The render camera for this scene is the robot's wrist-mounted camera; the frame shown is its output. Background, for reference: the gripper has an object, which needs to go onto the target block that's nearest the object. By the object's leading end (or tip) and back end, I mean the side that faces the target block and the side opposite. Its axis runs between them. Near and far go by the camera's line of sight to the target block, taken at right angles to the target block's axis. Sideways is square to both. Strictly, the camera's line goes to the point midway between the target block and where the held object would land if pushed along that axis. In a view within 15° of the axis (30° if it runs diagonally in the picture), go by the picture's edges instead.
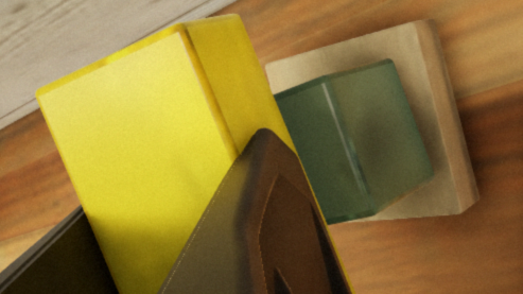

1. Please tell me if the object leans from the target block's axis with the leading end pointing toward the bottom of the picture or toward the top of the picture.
Up
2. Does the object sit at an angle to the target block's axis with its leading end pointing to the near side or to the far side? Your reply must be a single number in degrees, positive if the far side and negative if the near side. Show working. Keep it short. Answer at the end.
Leading end at x=233, y=182
20 mm back along its center line: x=197, y=216
If it were straight, that would be at x=162, y=211
The difference has a component of 25.8 px to the near side
At about 4.01 px/mm, that's 25.8 / 4.01 = 6.4 mm
Its back end leans asin(6.4 / 20) = 19° that way, so its leading end points to the far side
So: +19
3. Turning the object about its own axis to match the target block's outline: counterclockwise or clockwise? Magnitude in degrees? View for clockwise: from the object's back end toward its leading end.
0°
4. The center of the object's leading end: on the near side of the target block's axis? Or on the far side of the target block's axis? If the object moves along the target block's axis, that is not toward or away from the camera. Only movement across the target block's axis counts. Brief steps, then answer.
Leading end at x=233, y=182, target block at x=289, y=162
Gap along the axis ≈ 14.1 mm
Pushed straight on, it lands at x=274, y=166
Its miss has a component of 15.2 px to the far side
Scale that way ≈ 3.84 px/mm
Offset = 15.2 / 3.84 = 4.0 mm
So: Far side
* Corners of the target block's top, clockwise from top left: x=216, y=115, x=325, y=72, x=376, y=218, x=259, y=241
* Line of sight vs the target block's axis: 37°
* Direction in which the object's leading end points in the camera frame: [0.37, -0.17, 0.91]
